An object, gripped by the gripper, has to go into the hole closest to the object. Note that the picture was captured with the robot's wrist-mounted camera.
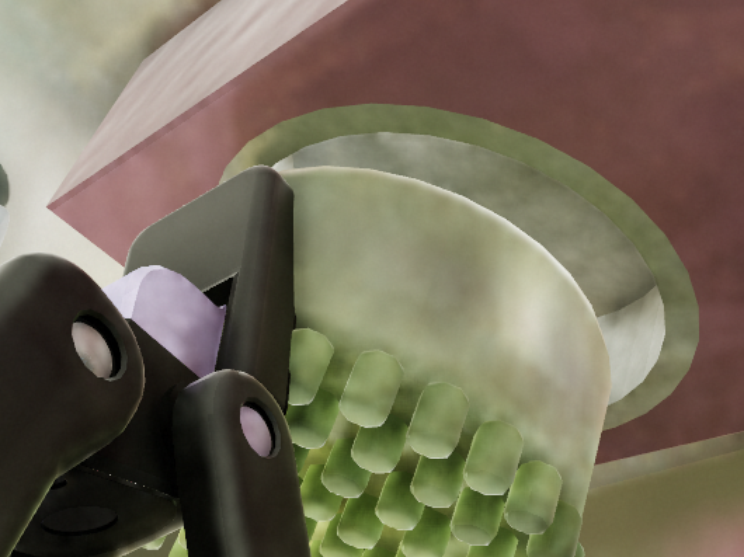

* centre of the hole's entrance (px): (446, 296)
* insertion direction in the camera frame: [0.27, -0.76, 0.59]
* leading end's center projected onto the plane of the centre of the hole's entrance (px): (416, 268)
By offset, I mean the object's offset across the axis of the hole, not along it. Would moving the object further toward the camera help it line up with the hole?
No
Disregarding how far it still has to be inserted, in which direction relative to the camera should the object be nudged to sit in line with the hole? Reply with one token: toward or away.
away
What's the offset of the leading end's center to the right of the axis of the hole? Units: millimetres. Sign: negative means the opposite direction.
-5.5
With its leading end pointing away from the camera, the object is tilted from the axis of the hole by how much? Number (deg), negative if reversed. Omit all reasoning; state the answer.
2
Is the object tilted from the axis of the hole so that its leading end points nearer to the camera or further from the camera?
further
